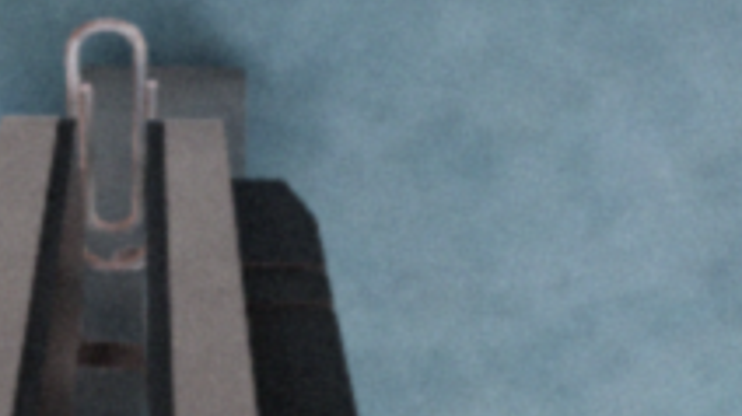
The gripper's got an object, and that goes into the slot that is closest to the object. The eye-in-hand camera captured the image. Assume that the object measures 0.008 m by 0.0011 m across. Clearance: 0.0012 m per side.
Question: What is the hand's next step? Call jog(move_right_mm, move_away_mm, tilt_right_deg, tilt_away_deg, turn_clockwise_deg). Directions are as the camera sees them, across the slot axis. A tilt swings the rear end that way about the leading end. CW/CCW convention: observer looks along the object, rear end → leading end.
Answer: jog(-0.1, -0.7, -1, 2, 10)
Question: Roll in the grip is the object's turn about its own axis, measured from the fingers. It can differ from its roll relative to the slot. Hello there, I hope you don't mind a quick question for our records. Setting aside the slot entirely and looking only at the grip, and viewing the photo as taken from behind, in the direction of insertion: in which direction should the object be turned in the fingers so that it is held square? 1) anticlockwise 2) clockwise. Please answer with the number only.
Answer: 2
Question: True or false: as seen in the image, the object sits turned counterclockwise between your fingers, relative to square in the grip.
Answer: True
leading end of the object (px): (115, 270)
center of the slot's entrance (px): (117, 355)
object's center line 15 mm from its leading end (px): (112, 146)
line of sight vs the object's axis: 48 degrees
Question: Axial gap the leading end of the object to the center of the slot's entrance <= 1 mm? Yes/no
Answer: no
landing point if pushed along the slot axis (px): (118, 350)
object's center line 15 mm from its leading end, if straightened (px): (110, 143)
